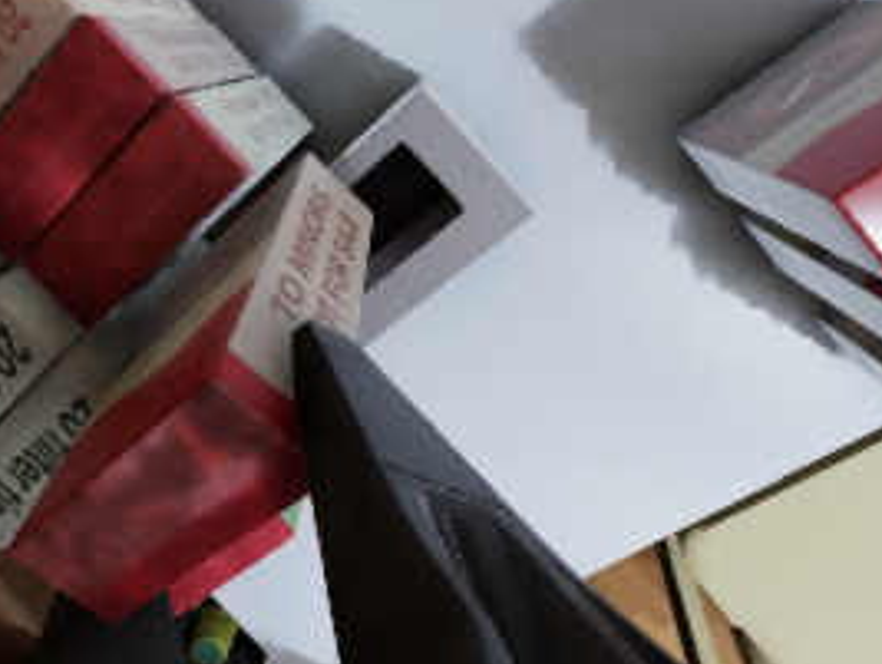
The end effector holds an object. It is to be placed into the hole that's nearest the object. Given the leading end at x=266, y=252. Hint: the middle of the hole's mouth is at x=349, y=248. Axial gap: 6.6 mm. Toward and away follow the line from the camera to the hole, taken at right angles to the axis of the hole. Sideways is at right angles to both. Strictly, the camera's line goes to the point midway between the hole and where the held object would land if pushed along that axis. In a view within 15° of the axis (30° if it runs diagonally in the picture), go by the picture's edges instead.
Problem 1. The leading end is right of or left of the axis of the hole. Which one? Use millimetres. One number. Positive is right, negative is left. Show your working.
Leading end at x=266, y=252, hole at x=349, y=248
Gap along the axis ≈ 6.6 mm
Pushed straight in, it lands at x=271, y=245
Its miss has a component of 68.8 px left
Scale that way ≈ 3.82 px/mm
Offset = 68.8 / 3.82 = 18.0 mm
Final answer: -18.0
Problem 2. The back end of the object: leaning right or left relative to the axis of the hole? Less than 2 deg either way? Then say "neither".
Right
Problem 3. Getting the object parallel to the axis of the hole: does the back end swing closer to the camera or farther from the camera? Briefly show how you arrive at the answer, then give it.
Leading end at x=266, y=252
50 mm back along its center line: x=217, y=369
If it were straight, that would be at x=208, y=327
The difference has a component of 33.8 px farther from the camera
At about 4.57 px/mm, that's 33.8 / 4.57 = 7.4 mm
Its back end leans asin(7.4 / 50) = 9° that way, so its leading end points closer to the camera
Final answer: Closer
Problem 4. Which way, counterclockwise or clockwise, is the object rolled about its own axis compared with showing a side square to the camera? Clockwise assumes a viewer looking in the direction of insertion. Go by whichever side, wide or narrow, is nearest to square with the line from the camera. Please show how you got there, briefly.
Across its leading end, its midline runs from x=233, y=223 to x=297, y=280
Square to the camera, that would run from x=225, y=235 to x=306, y=269
So it's rolled about 22° clockwise
Final answer: Clockwise
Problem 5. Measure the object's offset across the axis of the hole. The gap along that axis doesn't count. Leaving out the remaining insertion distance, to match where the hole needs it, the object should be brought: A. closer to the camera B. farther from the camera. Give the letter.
A
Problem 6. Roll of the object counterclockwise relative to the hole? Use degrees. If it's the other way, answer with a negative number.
1
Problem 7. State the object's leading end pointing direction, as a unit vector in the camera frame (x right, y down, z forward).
[0.17, -0.47, 0.86]
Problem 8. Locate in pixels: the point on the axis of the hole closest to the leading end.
x=346, y=255
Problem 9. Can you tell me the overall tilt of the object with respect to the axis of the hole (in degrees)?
11 deg
